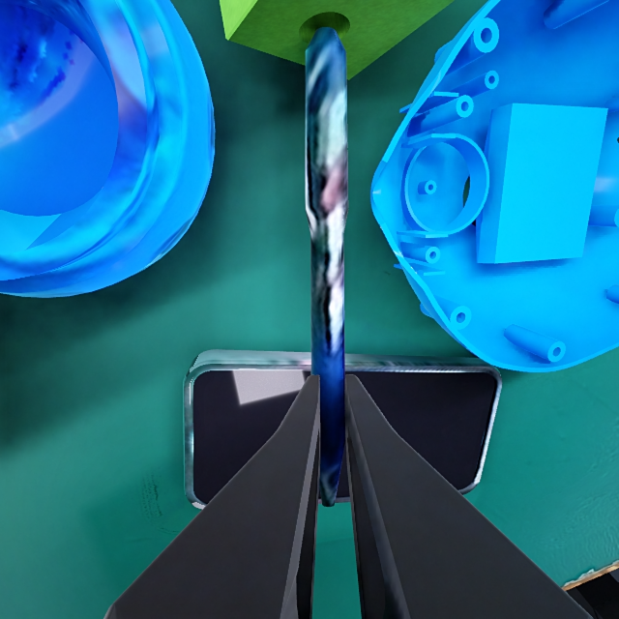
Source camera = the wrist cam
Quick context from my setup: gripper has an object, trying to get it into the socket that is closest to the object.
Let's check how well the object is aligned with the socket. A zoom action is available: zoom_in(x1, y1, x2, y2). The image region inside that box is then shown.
zoom_in(220, 0, 490, 270)
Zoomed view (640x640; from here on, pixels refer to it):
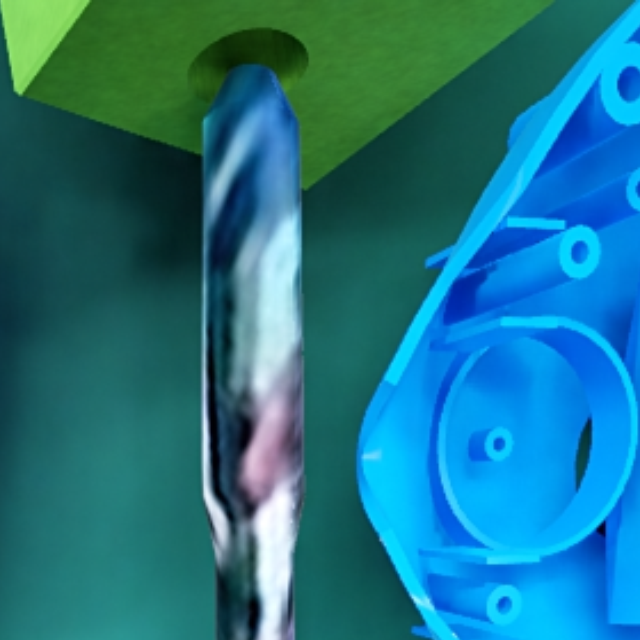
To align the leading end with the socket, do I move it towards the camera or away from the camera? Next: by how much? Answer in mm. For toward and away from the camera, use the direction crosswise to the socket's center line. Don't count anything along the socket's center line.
2 mm away
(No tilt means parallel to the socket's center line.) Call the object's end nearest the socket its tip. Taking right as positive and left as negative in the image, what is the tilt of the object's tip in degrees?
9°
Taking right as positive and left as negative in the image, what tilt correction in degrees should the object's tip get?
-9°
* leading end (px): [251, 76]
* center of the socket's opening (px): [247, 70]
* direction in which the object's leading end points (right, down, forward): [-0.01, -1.00, -0.08]
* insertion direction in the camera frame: [-0.16, -0.99, -0.06]
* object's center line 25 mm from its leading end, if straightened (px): [282, 283]
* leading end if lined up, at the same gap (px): [250, 86]
